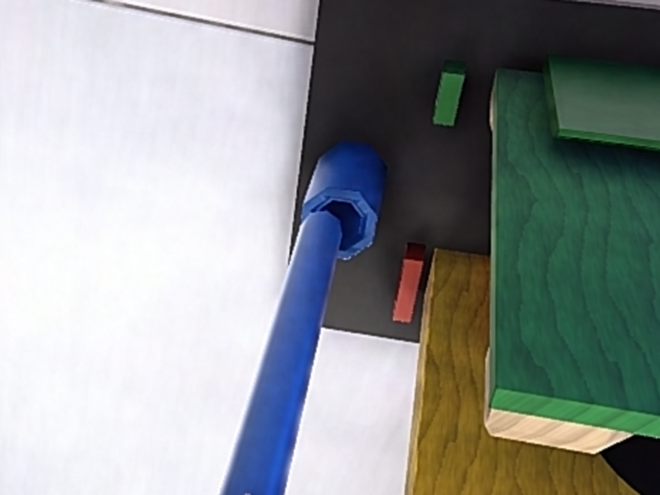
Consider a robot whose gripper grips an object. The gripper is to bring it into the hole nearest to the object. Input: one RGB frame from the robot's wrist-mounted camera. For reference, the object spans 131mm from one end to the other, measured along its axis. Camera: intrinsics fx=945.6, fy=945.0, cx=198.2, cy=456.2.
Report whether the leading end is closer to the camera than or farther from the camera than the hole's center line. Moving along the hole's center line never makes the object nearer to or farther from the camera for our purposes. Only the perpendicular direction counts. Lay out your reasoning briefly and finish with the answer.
Leading end at (322, 224), hole at (337, 224)
Gap along the axis ≈ 8.9 mm
Pushed straight in, it lands at (327, 208)
Its miss has a component of 12.1 px closer to the camera
Scale that way ≈ 3.88 px/mm
Offset = 12.1 / 3.88 = 3.1 mm
Answer: closer

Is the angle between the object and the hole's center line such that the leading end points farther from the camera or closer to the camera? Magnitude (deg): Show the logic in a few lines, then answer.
If it were straight, the object would be seen about 26° from end-on
It's seen about 25° from end-on
Its rear end leans 26 - 25 = 1° closer to the camera, so its leading end points farther from the camera
Answer: 1 degree farther

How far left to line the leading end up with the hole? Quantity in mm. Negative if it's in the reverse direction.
-3.4

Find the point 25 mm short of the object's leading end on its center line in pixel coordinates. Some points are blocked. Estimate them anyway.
(310, 273)

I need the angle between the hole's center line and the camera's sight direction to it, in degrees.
25

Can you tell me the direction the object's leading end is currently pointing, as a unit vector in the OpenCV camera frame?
[0.21, -0.61, 0.77]

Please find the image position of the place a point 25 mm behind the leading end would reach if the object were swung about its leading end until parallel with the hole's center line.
(307, 275)

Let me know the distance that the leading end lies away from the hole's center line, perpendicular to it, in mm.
4.6
